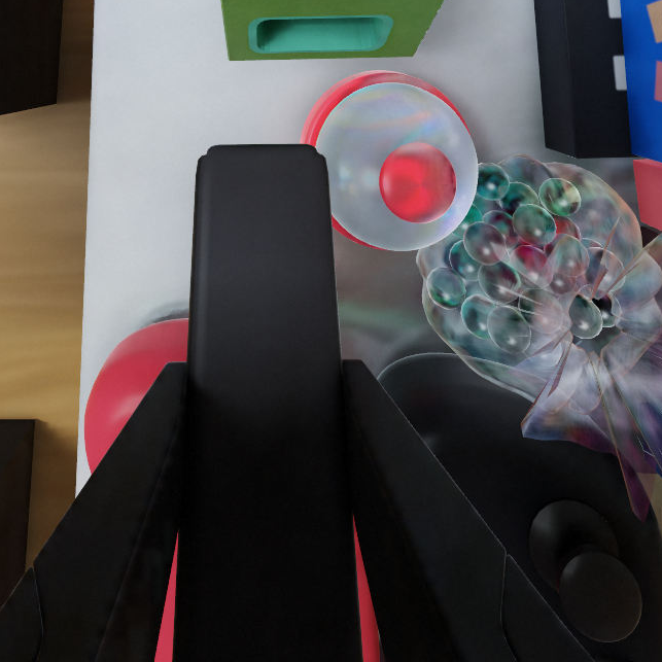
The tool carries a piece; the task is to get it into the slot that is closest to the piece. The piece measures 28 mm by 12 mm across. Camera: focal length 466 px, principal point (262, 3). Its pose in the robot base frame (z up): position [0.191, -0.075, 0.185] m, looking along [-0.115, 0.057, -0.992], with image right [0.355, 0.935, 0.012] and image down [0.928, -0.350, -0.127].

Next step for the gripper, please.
Swing the piece's tail end 8° towards the camera, pivoting on its leading end. Shift the piece 15.3 mm right. Then push it straight in.
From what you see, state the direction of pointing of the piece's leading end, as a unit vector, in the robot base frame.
[-0.89, 0.33, -0.33]
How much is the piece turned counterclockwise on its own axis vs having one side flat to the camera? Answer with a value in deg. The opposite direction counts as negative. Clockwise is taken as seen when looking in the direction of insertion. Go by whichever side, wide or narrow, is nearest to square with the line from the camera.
-1
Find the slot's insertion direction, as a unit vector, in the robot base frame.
[-0.84, 0.30, -0.46]
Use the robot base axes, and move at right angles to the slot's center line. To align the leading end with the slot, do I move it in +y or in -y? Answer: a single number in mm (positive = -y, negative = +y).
-14.6
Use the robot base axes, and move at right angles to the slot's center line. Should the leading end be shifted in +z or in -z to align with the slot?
+z
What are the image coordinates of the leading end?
(261, 146)
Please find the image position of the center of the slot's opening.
(319, 35)
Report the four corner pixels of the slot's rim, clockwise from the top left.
(256, 19), (388, 17), (375, 49), (257, 51)
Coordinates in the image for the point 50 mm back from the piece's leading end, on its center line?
(264, 442)
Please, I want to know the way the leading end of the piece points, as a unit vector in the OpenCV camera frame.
[-0.01, -0.90, 0.44]
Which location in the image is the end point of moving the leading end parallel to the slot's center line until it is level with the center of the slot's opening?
(259, 38)
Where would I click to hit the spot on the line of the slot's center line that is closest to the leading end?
(330, 142)
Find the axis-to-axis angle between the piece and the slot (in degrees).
9°
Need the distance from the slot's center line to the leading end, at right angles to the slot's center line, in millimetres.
15.3 mm
